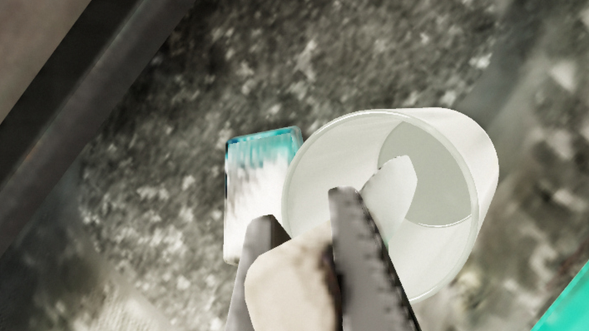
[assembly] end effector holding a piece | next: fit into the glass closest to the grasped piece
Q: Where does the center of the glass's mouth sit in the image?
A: [377, 210]
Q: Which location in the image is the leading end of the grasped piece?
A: [411, 168]
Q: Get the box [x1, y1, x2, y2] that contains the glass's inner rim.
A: [288, 117, 470, 302]
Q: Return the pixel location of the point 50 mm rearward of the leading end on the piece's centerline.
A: [398, 178]
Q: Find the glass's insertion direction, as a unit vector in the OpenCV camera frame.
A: [0.24, -0.03, 0.97]
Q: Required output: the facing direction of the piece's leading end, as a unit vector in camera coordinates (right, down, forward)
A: [0.13, 0.01, 0.99]
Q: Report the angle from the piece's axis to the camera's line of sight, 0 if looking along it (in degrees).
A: 5°
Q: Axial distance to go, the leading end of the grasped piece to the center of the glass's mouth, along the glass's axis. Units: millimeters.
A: Unclear from nearly end-on: about 0 to 27 mm. A look from the side would help.
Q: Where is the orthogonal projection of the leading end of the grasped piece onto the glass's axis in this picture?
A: [375, 210]
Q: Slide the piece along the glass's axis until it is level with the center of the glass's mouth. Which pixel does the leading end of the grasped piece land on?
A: [412, 168]
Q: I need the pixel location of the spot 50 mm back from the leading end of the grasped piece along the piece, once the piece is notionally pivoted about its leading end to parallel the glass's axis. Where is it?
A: [379, 185]
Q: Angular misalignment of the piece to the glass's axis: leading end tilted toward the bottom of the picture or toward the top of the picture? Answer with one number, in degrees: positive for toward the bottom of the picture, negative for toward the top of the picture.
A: 2
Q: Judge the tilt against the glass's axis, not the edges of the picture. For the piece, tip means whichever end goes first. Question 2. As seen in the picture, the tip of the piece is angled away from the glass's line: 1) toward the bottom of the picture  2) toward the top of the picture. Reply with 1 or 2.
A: 1
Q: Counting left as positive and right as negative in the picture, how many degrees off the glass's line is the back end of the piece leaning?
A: -6°
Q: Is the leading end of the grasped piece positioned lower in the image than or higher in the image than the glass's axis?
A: higher
